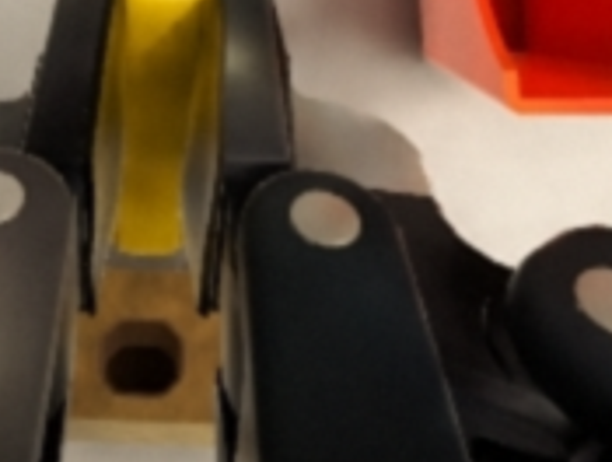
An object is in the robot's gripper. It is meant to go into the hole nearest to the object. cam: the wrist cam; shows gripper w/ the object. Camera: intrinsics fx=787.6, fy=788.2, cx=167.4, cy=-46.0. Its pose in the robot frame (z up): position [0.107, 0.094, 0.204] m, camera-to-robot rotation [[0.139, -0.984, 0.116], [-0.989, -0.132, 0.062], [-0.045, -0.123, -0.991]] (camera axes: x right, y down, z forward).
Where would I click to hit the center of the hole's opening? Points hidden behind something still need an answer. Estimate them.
x=141, y=356
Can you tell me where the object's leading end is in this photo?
x=148, y=231
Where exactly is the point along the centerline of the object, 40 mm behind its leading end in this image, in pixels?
x=160, y=42
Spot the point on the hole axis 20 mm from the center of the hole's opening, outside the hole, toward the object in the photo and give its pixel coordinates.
x=144, y=319
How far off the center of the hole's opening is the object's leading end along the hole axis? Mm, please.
30 mm
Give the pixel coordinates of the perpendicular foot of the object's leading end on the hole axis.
x=145, y=296
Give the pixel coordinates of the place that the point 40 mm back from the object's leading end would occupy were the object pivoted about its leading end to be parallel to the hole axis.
x=157, y=90
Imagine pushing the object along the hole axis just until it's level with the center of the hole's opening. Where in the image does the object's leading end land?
x=144, y=298
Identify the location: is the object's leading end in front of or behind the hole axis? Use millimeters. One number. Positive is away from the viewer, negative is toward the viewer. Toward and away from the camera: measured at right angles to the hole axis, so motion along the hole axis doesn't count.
10
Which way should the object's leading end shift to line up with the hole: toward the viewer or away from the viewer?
toward
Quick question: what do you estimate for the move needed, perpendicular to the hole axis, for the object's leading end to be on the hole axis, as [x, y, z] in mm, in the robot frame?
[-8.0, -1.2, 5.8]
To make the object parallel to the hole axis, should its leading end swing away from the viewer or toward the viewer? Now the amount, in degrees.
away, 11°
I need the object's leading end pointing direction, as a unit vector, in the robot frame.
[-0.73, -0.02, -0.69]
